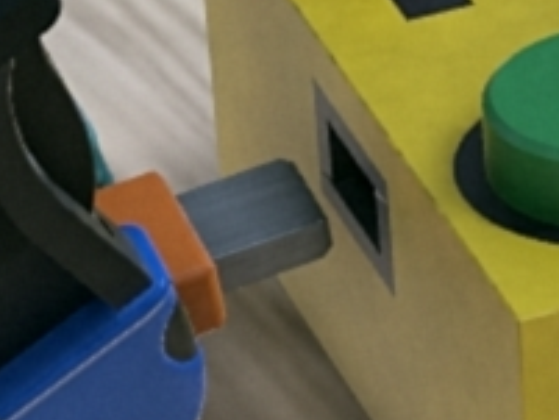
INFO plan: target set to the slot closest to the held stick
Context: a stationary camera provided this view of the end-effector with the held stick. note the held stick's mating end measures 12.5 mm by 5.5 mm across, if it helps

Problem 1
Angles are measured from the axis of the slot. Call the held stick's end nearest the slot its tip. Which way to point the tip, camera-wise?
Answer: Away from the camera.

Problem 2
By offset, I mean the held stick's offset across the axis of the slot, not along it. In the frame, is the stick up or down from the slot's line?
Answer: It's down from the line in the frame.

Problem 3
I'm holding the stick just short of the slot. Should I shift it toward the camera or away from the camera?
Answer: I should shift it toward the camera.

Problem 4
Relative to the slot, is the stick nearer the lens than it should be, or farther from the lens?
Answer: Farther

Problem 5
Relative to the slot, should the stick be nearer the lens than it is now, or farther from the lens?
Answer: Nearer

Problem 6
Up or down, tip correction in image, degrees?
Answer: Down 6°
